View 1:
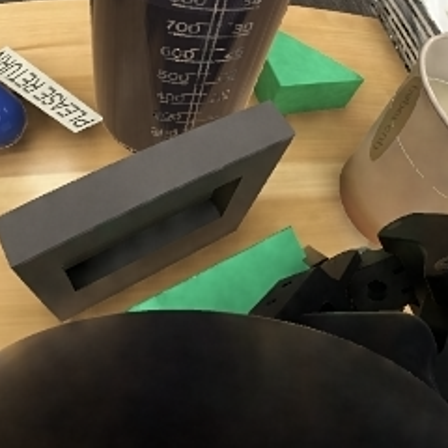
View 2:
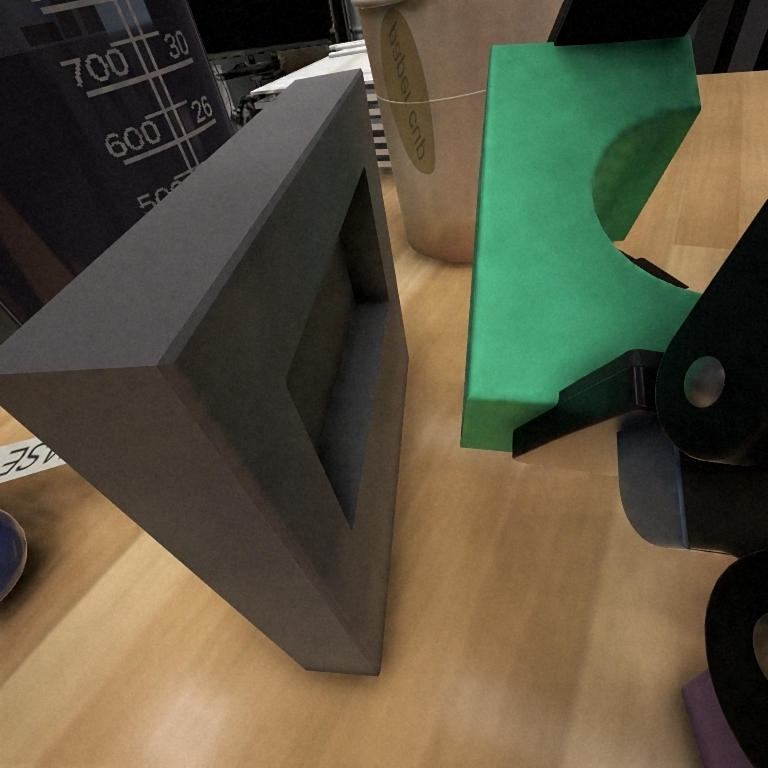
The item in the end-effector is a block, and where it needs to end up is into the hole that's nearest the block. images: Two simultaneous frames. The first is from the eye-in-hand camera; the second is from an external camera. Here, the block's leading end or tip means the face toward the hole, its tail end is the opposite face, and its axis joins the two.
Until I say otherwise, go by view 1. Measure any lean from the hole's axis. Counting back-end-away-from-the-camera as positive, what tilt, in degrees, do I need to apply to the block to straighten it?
-4 degrees
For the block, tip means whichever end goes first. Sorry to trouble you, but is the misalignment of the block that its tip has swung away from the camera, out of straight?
No
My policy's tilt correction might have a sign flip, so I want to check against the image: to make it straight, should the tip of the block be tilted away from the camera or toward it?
The tip should be tilted away from the camera.
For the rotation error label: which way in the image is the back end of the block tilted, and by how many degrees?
Left, 5°
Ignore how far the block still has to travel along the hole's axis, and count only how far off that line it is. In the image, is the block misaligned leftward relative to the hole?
No
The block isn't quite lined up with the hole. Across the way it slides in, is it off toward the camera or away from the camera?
toward
